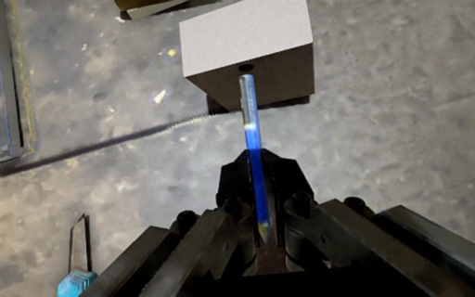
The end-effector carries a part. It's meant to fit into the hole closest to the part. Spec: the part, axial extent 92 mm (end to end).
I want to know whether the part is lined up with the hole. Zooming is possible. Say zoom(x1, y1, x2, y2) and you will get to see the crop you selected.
zoom(200, 50, 300, 150)
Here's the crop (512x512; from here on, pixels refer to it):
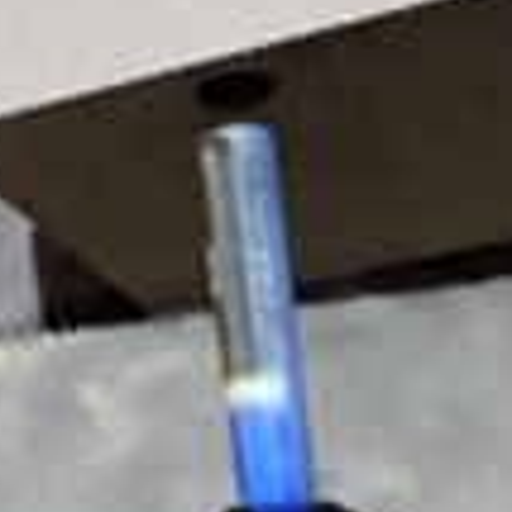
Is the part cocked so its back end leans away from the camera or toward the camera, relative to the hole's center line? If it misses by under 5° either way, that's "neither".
Away
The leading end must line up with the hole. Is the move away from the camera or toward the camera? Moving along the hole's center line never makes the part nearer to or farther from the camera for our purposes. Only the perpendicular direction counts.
Away
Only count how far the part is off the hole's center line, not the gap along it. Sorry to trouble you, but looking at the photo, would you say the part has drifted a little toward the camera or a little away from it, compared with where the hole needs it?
toward
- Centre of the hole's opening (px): [235, 91]
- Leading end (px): [233, 137]
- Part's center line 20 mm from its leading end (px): [256, 322]
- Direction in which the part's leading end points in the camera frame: [-0.12, -0.99, 0.00]
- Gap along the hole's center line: 7.0 mm
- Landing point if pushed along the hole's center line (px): [226, 77]
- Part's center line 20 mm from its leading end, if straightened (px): [255, 316]
